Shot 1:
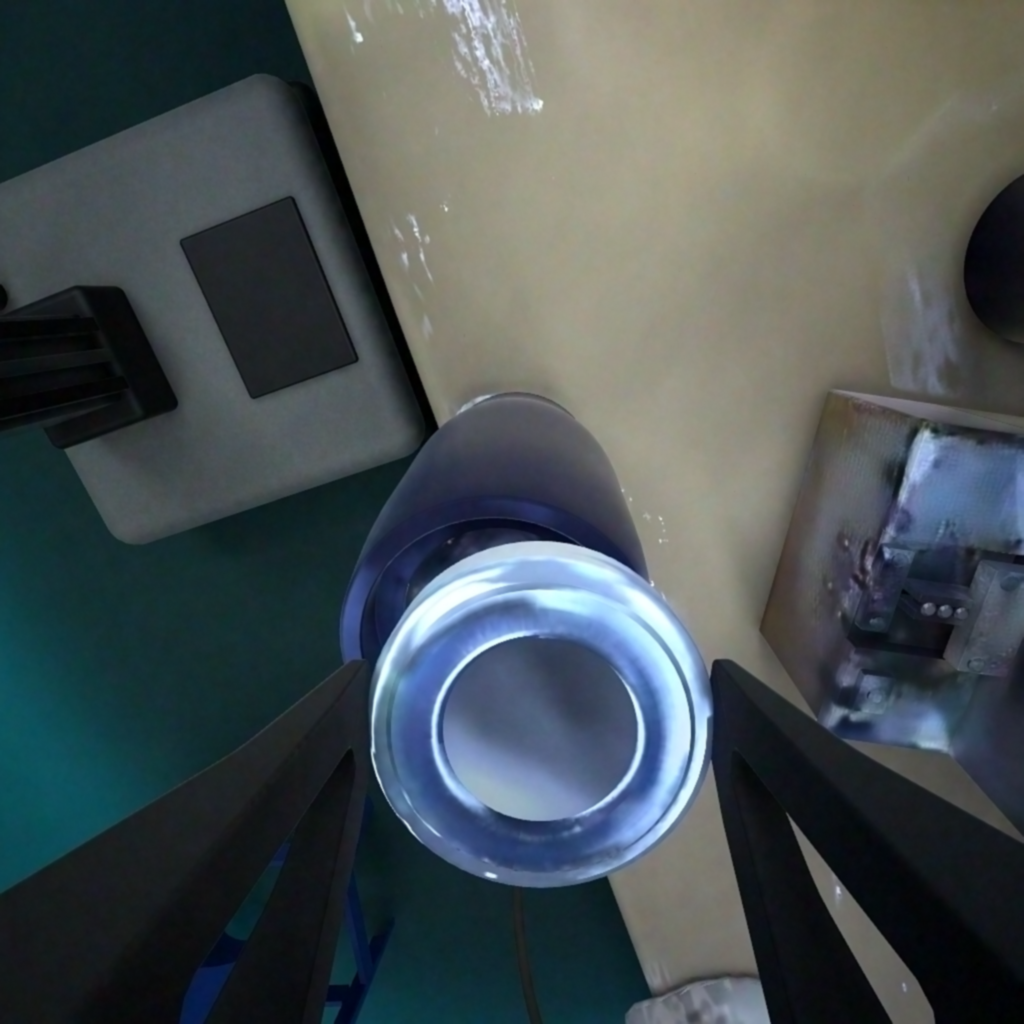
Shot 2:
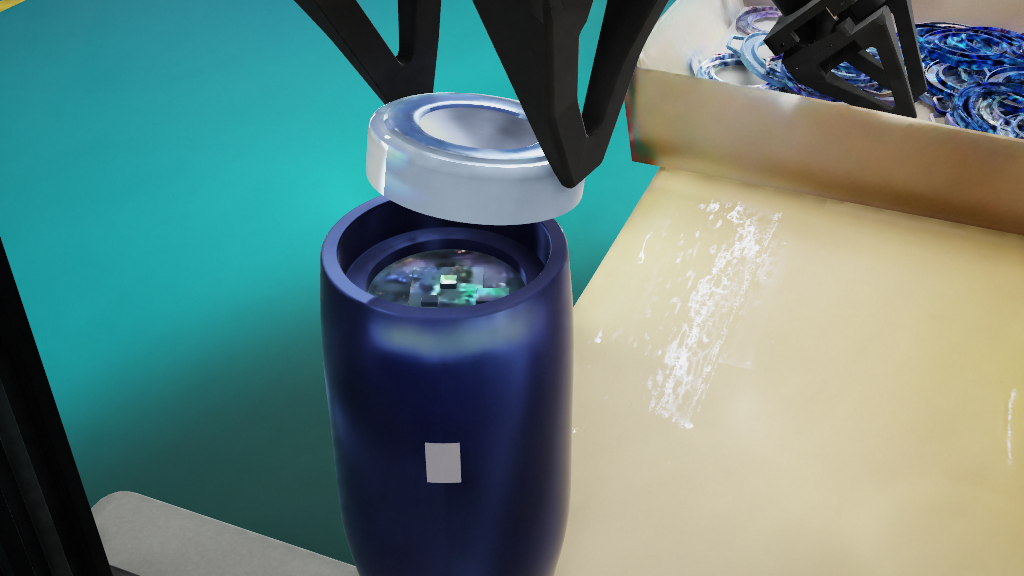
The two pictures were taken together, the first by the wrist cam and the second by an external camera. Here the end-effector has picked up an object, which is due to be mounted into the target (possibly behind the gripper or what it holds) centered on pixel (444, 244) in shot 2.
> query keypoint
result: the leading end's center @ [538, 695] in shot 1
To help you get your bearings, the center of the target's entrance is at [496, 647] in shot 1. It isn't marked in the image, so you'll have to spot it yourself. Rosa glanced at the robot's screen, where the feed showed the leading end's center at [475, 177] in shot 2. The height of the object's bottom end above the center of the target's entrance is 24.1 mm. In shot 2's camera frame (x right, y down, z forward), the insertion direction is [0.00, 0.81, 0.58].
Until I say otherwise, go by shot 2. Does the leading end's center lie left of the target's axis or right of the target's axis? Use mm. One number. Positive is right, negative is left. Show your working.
Leading end at [475, 177], target at [444, 244]
Gap along the axis ≈ 24.1 mm
Pushed straight in, it lands at [476, 250]
Its miss has a component of 31.7 px right
Scale that way ≈ 3.45 px/mm
Offset = 31.7 / 3.45 = 9.2 mm
Answer: 9.2

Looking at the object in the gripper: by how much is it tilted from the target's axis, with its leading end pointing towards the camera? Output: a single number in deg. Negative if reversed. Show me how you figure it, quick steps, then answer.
If it were straight, the object would be seen about 61° from end-on
It's seen about 68° from end-on
Its tail end leans 68 - 61 = 7° away from the camera, so its leading end points towards the camera
Answer: 7

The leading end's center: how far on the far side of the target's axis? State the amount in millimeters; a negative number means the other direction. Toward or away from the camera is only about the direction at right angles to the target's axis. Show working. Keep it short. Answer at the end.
Shot 2: leading end at [475, 177], target at [444, 244]
Shot 1: leading end at [538, 695], target at [496, 647]
Let g be the gap along the axis, d the offset away from shot 2's camera, and s the offset to the right in shot 2
s ≈ 9.2 mm
In shot 2 it looks 18.0 mm out along the axis: 0.84 g + 0.54 d - 0.01 s = 18.0
In shot 1 it looks 8.0 mm out along the axis: 0.5 g - 0.56 d - 0.67 s = 8.0
Solving: g = 24.0 mm, d = -3.9 mm
Answer: -3.9
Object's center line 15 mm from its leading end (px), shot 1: [539, 733]
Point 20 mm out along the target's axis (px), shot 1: [491, 698]
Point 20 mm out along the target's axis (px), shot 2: [442, 184]
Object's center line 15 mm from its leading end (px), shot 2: [480, 126]
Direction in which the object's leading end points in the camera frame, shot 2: [-0.12, 0.87, 0.47]
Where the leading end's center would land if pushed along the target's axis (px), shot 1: [538, 634]
